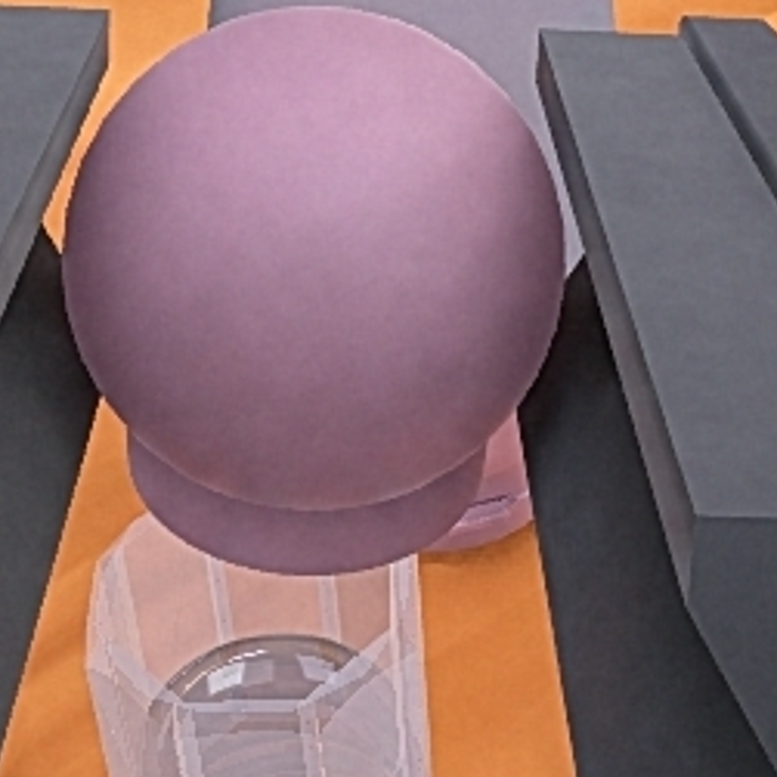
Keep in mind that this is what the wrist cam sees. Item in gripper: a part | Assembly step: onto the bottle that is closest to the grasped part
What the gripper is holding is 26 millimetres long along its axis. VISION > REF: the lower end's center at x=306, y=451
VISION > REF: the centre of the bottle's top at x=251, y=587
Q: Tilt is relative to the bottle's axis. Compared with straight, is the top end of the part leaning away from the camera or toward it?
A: Away

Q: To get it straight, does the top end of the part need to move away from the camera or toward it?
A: Toward

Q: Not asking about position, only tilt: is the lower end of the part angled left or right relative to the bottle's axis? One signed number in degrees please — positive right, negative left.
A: -7

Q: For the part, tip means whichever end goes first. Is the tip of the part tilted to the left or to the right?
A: The tip is tilted to the left.

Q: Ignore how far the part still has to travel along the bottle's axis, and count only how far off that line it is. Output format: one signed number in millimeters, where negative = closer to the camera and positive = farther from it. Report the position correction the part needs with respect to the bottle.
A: -4.6

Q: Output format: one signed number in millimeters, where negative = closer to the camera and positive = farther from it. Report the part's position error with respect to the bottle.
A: 4.6
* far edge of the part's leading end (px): x=289, y=340
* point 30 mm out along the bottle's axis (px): x=188, y=141
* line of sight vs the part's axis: 49°
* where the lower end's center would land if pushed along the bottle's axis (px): x=313, y=514
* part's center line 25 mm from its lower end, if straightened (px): x=264, y=74
